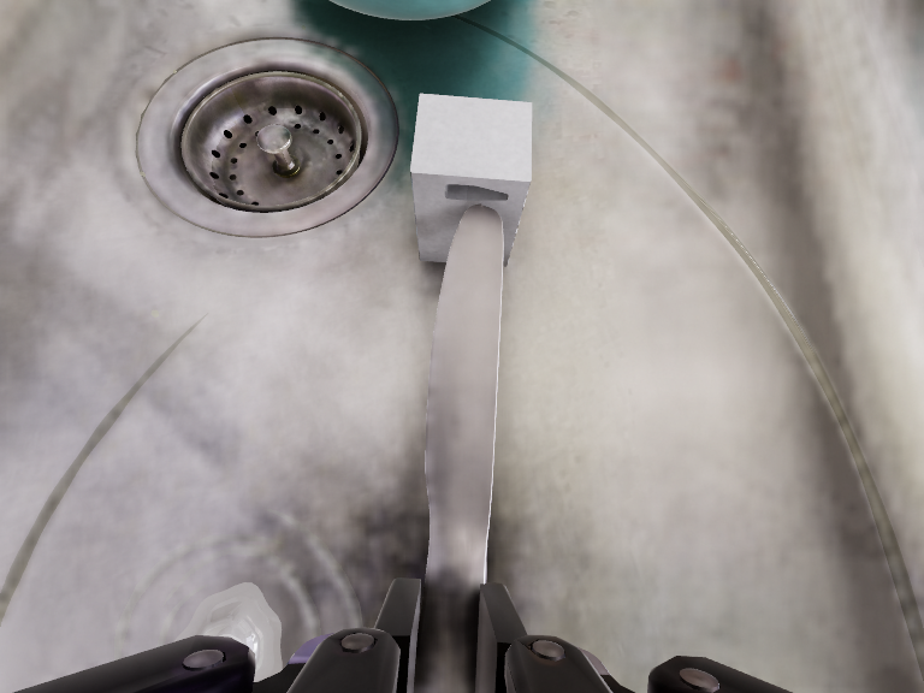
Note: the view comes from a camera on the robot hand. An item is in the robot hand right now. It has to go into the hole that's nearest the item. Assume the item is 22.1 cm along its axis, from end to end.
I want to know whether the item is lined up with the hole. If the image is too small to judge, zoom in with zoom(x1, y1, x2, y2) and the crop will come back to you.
zoom(380, 130, 590, 340)
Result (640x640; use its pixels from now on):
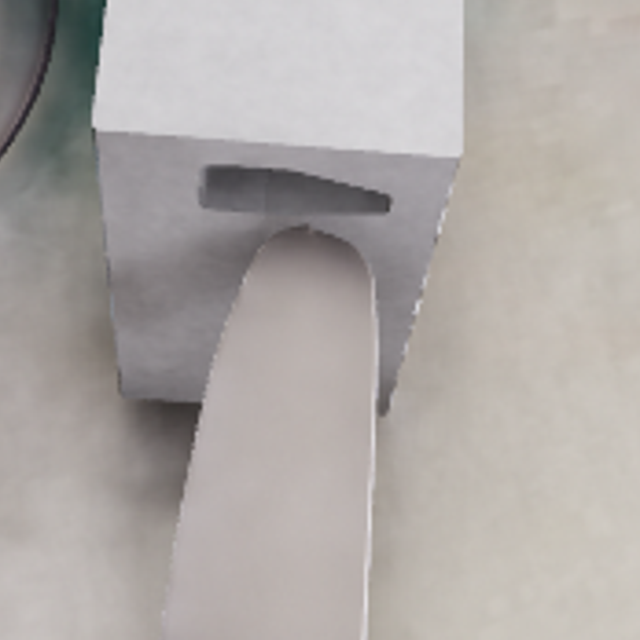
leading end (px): (311, 226)
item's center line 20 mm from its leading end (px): (299, 395)
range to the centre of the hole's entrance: 14.0 cm
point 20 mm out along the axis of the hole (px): (283, 366)
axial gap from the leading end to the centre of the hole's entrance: 0.5 mm
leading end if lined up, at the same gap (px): (294, 198)
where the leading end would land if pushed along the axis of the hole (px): (311, 223)
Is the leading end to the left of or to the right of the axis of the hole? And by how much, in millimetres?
1.9 mm right
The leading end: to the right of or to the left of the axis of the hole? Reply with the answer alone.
right
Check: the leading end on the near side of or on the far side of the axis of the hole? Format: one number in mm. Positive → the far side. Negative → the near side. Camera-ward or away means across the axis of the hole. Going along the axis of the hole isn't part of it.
4.4
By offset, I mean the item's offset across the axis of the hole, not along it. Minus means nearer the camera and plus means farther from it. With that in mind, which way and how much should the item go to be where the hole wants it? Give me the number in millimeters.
-4.4 mm
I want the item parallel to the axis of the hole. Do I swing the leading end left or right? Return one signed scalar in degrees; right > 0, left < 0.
-1
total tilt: 1°
